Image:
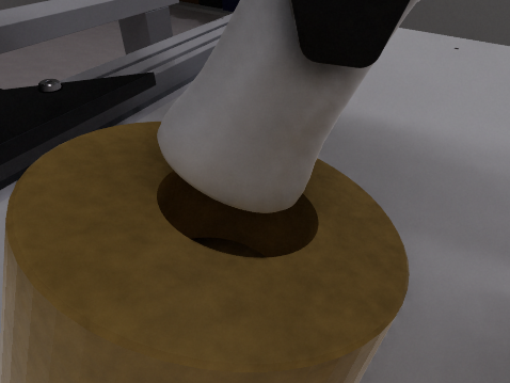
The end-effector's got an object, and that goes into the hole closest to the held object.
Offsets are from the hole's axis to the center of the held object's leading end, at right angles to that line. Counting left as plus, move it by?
-4.4 mm

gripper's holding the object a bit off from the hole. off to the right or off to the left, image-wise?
to the left

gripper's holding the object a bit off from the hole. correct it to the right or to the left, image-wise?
to the right

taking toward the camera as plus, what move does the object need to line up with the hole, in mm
+6.2 mm

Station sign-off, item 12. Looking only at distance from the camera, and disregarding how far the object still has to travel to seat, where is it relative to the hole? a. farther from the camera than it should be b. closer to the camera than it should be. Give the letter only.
a

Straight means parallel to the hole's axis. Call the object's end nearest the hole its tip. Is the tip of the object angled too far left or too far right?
Too far left
